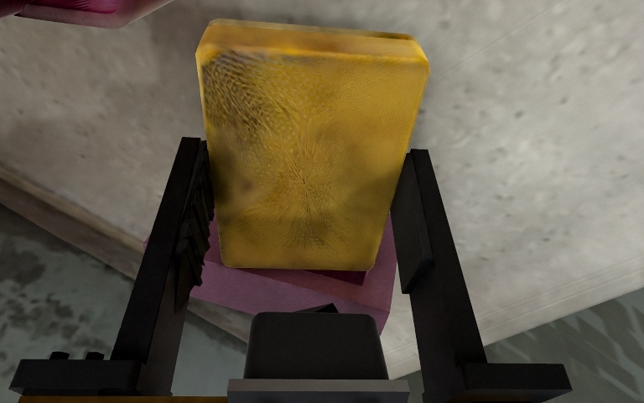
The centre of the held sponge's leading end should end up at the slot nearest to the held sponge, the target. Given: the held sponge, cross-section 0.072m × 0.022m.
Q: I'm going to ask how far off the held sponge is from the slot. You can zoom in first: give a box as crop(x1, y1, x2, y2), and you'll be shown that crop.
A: crop(90, 0, 490, 400)
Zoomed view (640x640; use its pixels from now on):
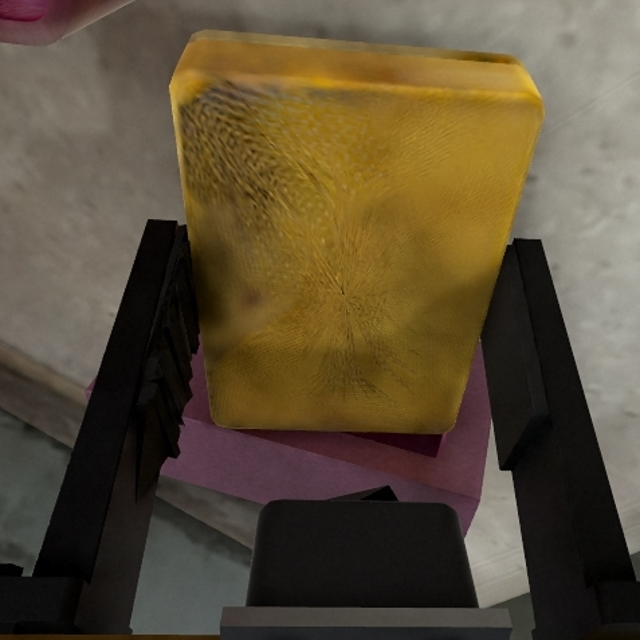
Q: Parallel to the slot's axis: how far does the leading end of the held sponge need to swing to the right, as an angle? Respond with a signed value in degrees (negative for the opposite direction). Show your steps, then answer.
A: Leading end at [334, 404]
50 mm back along its center line: [344, 280]
If it were straight, that would be at [347, 281]
The difference has a component of 3.2 px to the left
At about 3.89 px/mm, that's 3.2 / 3.89 = 0.8 mm
Its rear end leans asin(0.8 / 50) = 1° that way, so its leading end points to the right
Answer: -1
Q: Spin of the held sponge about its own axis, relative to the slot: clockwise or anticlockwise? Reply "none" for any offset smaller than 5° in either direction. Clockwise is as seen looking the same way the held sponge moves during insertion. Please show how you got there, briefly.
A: Across its leading end, its midline runs from [220, 400] to [445, 408]
Matched to the slot, that would run from [228, 377] to [444, 432]
So it's rolled about 16° anticlockwise
Answer: anticlockwise
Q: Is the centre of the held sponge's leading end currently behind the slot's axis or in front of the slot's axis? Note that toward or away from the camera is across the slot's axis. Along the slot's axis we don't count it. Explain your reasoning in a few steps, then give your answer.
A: Leading end at [334, 404], slot at [334, 399]
Gap along the axis ≈ 1.3 mm
Pushed straight in, it lands at [334, 407]
Its miss has a component of 7.5 px toward the viewer
Scale that way ≈ 2.49 px/mm
Offset = 7.5 / 2.49 = 3.0 mm
Answer: in front
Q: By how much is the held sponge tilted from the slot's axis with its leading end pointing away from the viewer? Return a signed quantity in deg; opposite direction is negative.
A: 0
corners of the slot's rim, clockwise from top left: [240, 346], [452, 402], [441, 459], [211, 396]
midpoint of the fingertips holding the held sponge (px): [345, 273]
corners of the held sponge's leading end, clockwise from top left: [225, 374], [441, 381], [449, 436], [215, 430]
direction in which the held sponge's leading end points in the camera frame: [-0.09, 0.73, 0.68]
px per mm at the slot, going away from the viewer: 2.5
